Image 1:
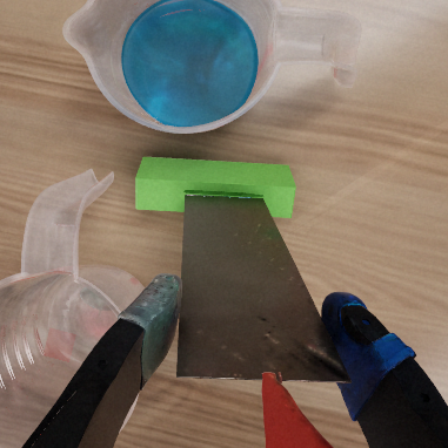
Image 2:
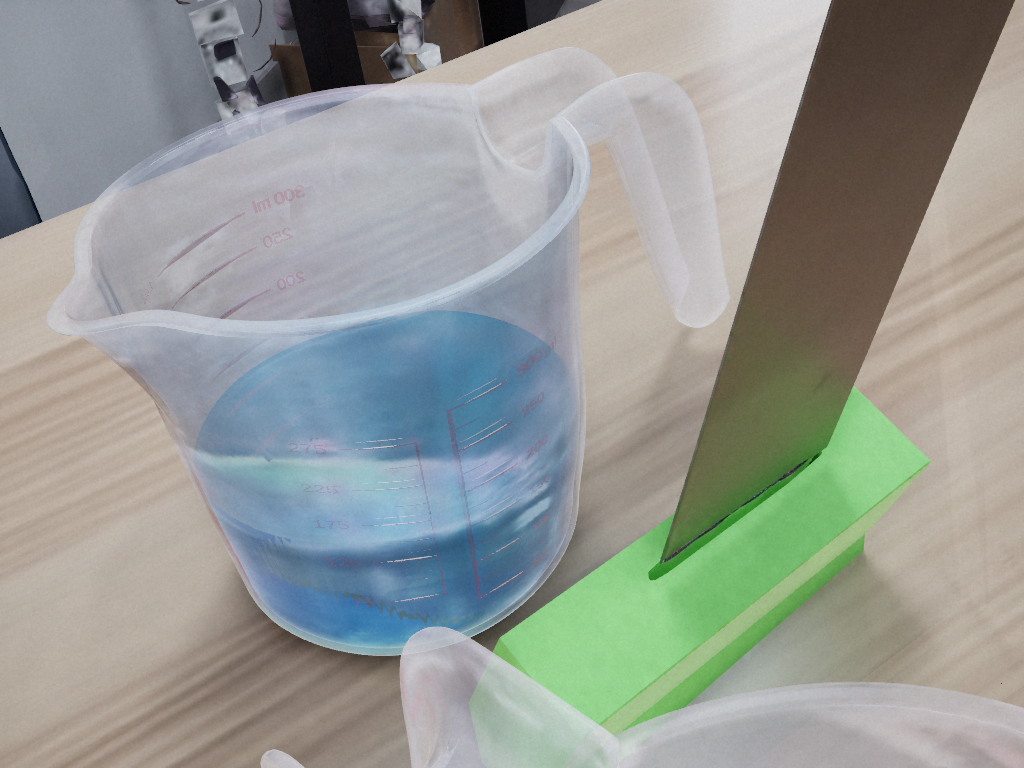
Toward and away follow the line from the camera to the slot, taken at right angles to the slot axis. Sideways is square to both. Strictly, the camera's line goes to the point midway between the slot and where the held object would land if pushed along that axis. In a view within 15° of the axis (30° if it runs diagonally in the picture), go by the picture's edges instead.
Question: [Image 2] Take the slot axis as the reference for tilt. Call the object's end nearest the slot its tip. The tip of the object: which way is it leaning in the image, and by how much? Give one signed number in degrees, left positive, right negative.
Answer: -10.0°
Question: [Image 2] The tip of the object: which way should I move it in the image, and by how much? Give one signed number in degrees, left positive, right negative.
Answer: 10.0°
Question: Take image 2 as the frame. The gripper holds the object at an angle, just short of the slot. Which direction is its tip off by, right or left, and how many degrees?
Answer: Right, 10.0 degrees
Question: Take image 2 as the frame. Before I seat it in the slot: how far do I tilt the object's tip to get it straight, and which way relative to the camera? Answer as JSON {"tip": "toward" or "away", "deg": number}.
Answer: {"tip": "away", "deg": 6.4}
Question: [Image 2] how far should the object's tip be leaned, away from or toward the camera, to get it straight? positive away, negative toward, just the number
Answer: +6.4°
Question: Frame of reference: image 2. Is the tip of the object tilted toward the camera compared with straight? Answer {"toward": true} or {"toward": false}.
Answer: {"toward": true}
